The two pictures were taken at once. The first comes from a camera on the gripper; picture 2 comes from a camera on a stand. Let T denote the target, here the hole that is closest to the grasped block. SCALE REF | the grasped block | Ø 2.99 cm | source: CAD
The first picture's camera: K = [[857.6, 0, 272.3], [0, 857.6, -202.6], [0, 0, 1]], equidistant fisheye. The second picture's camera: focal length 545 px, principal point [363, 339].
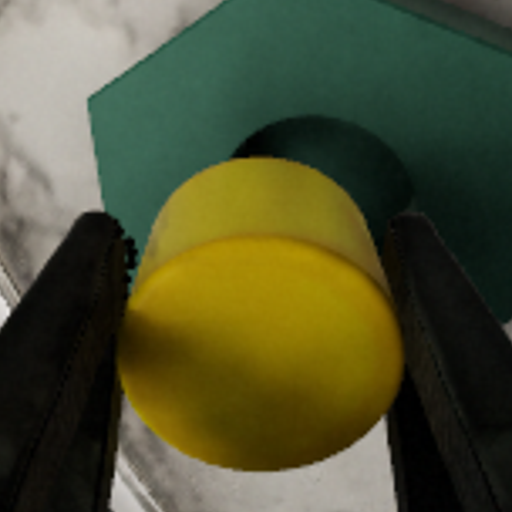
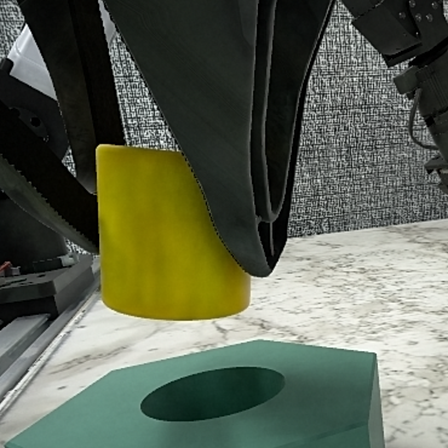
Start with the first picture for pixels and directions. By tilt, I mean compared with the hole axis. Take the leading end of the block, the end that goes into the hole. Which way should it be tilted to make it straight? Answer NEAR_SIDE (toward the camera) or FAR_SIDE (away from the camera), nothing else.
NEAR_SIDE
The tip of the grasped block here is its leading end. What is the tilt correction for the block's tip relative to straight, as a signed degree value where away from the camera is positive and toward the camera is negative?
-5°
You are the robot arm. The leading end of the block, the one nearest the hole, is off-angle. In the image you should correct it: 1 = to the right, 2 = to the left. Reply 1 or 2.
1
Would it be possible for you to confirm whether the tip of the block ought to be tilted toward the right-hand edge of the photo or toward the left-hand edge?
It ought to be tilted toward the right-hand edge.
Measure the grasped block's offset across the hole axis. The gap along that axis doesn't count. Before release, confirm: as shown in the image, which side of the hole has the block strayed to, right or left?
Left
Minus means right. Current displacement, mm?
4.7 mm
